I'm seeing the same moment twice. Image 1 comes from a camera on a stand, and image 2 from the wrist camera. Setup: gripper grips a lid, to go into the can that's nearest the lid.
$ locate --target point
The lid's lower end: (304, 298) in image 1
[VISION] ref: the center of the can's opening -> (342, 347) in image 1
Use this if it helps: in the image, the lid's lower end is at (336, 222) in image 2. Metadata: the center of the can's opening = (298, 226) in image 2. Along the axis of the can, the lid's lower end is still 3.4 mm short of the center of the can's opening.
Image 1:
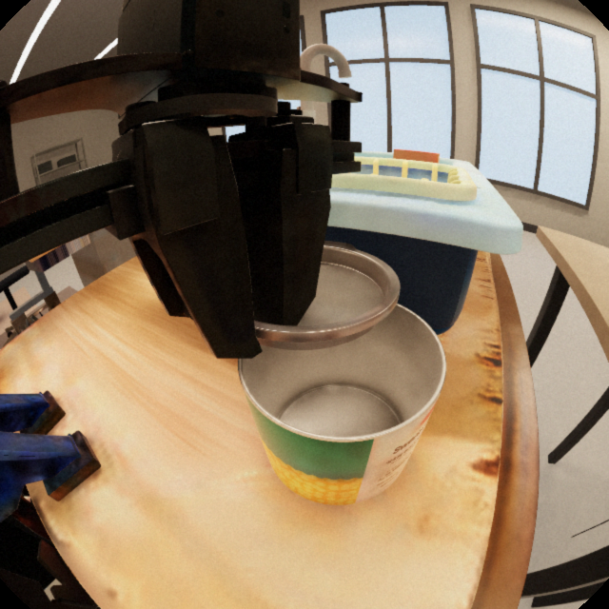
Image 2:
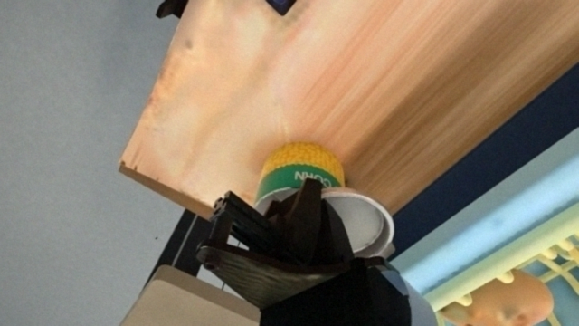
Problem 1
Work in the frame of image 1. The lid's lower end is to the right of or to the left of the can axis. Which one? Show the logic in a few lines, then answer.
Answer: Leading end at (304, 298), can at (342, 347)
Gap along the axis ≈ 3.4 mm
Pushed straight in, it lands at (304, 306)
Its miss has a component of 36.3 px to the left
Scale that way ≈ 3.19 px/mm
Offset = 36.3 / 3.19 = 11.4 mm
So: left
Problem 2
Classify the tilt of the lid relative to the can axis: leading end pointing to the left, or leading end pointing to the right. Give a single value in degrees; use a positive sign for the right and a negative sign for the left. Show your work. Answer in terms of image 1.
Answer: Leading end at (304, 298)
10 mm back along its center line: (303, 271)
If it were straight, that would be at (302, 271)
The difference has a component of 1.2 px to the right
At about 3.12 px/mm, that's 1.2 / 3.12 = 0.4 mm
Its rear end leans asin(0.4 / 10) = 2° that way, so its leading end points to the left
So: -2
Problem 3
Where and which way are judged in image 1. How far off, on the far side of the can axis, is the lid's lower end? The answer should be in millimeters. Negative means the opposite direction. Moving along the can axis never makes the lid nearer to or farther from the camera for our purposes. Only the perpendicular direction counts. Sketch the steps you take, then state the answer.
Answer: Image 1: leading end at (304, 298), can at (342, 347)
Image 2: leading end at (336, 222), can at (298, 226)
Let g be the gap along the axis, d the offset away from image 1's camera, and s the offset to the right in image 1
s ≈ -11.4 mm
In image 1 it looks 16.1 mm out along the axis: 0.74 g + 0.67 d + 0.06 s = 16.1
In image 2 it looks 22.1 mm across the axis (right is positive): 1.0 d - 0.08 s = 22.1
Solving: g = 3.5 mm, d = 21.2 mm
So: 21.2
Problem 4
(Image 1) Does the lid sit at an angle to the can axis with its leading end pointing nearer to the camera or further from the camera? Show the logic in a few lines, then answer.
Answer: If it were straight, the lid would be seen about 58° from end-on
It's seen about 60° from end-on
Its rear end leans 60 - 58 = 2° further from the camera, so its leading end points nearer to the camera
So: nearer
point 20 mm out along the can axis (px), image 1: (344, 285)
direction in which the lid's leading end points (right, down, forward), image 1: [0.02, 0.85, 0.52]
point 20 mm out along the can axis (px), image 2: (295, 251)
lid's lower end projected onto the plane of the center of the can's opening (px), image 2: (336, 218)
